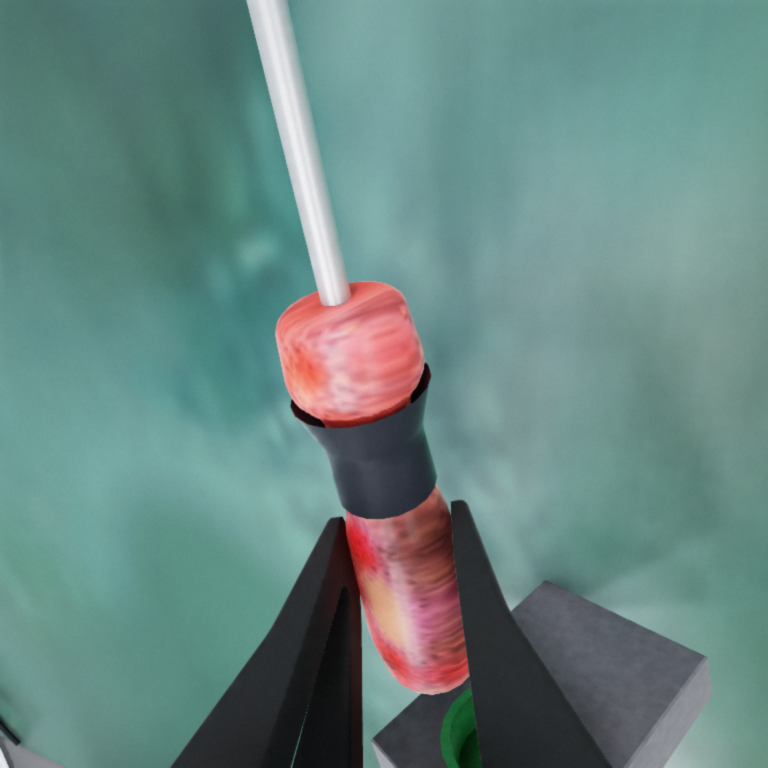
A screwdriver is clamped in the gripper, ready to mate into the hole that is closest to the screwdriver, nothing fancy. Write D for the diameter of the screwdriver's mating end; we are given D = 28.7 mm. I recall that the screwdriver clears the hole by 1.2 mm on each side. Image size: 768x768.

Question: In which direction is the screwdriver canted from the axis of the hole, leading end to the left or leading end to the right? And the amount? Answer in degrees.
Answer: 1.4 degrees left
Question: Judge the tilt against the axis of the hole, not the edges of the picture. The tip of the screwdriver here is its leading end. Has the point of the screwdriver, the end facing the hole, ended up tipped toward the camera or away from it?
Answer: Away from it
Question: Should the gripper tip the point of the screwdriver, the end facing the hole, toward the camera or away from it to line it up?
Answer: Toward the camera
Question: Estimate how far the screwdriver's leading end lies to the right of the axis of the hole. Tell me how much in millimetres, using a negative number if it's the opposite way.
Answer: -12.4
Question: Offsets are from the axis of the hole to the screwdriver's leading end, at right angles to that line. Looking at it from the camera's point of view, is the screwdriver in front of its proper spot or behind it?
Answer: behind
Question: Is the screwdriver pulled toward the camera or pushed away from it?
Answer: pushed
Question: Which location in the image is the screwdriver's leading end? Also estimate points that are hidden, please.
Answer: (433, 650)
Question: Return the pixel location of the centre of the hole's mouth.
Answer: (502, 732)
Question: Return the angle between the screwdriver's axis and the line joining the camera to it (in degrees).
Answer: 33.7
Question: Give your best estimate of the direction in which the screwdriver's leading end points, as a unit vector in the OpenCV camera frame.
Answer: [0.21, 0.85, 0.49]
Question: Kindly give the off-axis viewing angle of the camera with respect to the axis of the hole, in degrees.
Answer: 38.3
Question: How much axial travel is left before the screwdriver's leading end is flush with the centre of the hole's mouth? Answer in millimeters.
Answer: 33.1 mm
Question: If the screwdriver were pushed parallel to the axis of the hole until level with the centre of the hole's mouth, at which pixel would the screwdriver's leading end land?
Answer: (459, 737)
